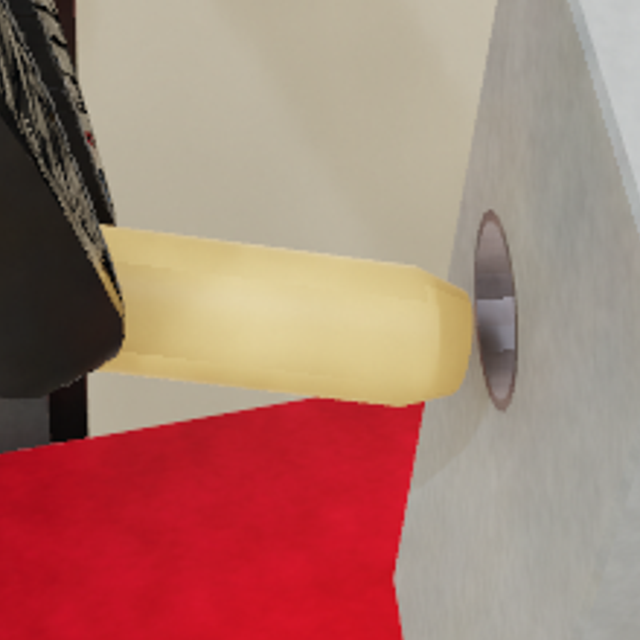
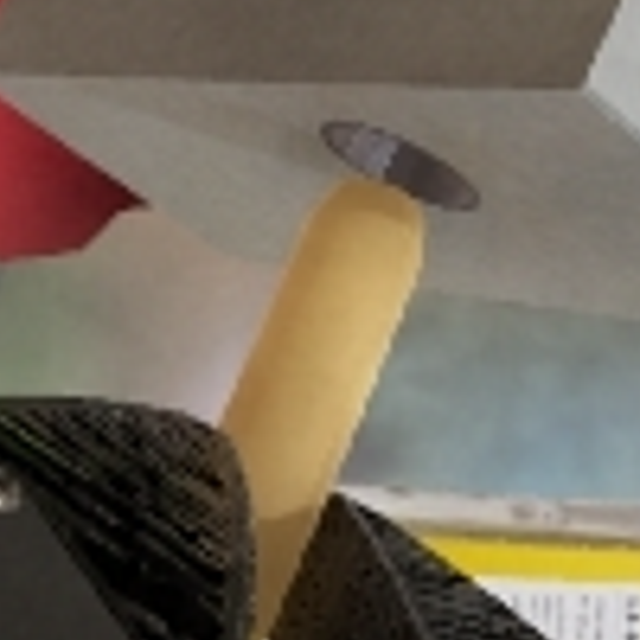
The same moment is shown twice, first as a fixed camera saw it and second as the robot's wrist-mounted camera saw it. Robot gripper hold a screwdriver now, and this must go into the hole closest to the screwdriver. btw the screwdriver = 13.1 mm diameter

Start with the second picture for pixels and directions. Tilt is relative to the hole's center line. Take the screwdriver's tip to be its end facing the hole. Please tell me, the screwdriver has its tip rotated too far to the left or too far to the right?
Too far to the left.
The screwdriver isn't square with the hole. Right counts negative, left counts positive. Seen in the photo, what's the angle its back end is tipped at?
-3°
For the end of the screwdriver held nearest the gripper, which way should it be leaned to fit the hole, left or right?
left
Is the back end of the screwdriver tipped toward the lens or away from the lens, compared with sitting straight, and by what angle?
Toward the lens, 12°
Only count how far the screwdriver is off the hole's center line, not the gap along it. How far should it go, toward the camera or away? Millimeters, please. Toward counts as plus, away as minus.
+3.0 mm
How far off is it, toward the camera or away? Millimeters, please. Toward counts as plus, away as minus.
-3.0 mm
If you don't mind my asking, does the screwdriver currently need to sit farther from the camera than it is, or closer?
closer
